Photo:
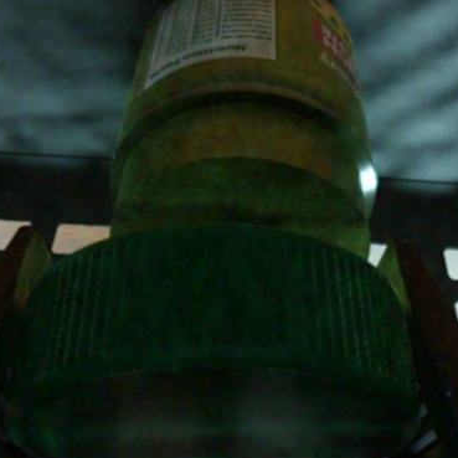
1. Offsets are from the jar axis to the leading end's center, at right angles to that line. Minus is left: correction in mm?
4.0 mm
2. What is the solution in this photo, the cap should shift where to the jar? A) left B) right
B
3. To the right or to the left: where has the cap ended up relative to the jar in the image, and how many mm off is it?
To the left, 4.0 mm
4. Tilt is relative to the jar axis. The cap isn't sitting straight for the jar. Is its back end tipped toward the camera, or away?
Away
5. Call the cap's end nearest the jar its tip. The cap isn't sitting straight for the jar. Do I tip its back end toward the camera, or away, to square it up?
Toward
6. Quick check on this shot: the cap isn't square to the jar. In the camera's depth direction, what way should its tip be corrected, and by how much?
Away from the camera, 5°
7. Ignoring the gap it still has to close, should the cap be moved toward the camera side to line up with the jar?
No
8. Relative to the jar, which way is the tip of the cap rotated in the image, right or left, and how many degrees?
Left, 3 degrees
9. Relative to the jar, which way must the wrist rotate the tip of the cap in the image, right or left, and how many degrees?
Right, 3 degrees
